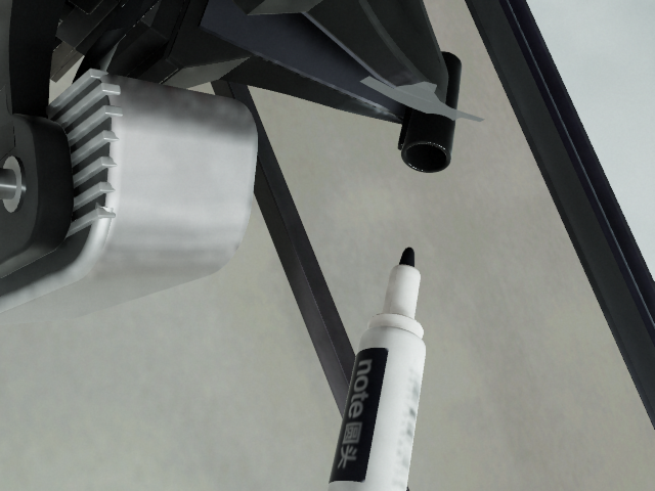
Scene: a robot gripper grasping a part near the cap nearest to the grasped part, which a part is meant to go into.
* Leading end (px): [409, 247]
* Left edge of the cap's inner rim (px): [405, 154]
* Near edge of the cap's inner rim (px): [428, 145]
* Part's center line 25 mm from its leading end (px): [394, 336]
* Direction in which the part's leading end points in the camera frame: [0.21, -0.80, 0.57]
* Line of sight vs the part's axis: 54 deg
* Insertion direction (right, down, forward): [0.22, -0.85, 0.47]
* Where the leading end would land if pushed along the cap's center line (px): [430, 139]
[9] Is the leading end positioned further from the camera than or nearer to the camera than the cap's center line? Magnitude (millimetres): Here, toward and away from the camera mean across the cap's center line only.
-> Nearer, 8.4 mm
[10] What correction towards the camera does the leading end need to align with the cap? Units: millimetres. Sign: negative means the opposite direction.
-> -8.4
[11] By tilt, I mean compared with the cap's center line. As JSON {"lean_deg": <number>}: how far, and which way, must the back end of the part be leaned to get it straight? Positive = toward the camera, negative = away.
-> {"lean_deg": -6}
